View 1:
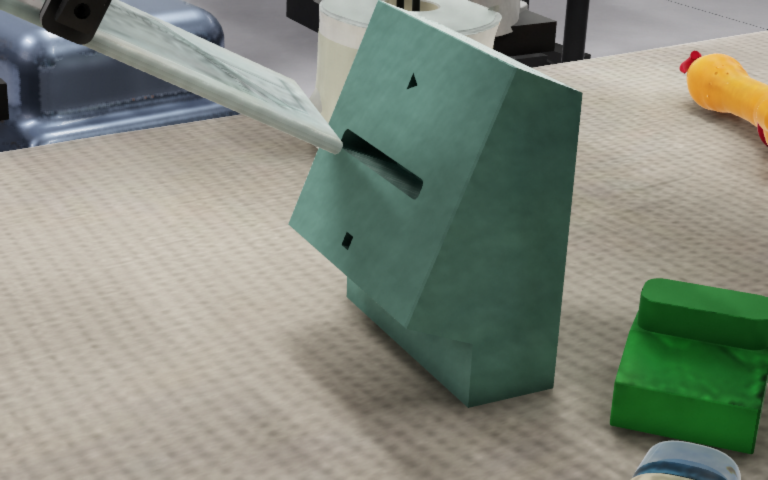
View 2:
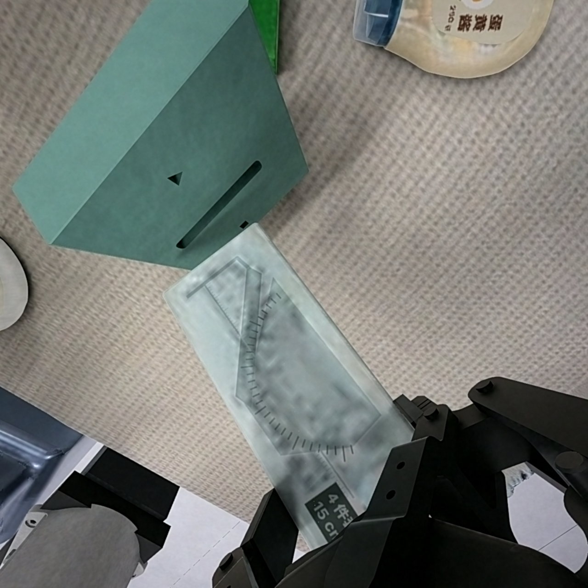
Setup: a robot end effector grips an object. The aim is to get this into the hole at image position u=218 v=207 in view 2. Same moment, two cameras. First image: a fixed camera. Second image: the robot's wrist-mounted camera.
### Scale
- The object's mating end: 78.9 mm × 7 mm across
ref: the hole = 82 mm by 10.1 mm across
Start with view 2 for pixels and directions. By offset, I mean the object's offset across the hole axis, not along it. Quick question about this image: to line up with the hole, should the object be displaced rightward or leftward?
It should be displaced rightward.
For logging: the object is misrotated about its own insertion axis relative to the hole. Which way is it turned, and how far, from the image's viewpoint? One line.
clockwise 8 degrees
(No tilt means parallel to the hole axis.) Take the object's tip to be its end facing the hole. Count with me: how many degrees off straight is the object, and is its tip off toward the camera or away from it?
4 degrees, away from the camera.
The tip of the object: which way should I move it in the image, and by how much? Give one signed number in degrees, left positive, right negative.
4°
